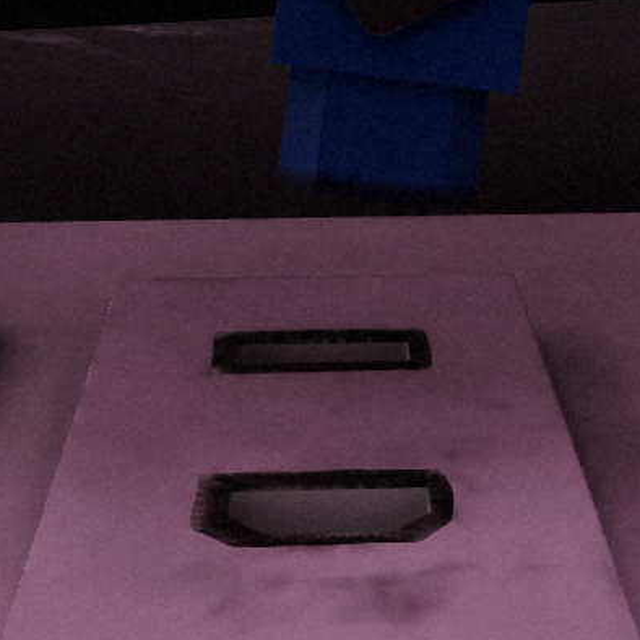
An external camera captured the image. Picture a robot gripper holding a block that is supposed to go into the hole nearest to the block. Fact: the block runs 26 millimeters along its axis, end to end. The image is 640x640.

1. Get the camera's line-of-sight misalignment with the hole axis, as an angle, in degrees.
63 deg
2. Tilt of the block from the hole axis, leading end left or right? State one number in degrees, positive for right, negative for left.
-8
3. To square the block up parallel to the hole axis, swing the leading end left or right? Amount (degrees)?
right, 8 deg
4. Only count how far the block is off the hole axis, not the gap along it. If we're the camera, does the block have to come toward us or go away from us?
toward us
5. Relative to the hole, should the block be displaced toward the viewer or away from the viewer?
Toward the viewer
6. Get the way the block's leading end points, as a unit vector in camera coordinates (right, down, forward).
[-0.13, 0.98, 0.15]
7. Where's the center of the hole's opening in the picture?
(329, 507)
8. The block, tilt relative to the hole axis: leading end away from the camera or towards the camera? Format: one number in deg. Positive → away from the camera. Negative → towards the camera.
-7
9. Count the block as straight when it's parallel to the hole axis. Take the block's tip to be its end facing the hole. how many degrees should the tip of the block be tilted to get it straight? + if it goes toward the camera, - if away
-7°
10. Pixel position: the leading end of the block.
(374, 191)
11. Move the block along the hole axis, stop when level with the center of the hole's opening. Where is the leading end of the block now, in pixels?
(376, 475)
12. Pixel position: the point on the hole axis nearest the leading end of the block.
(325, 212)
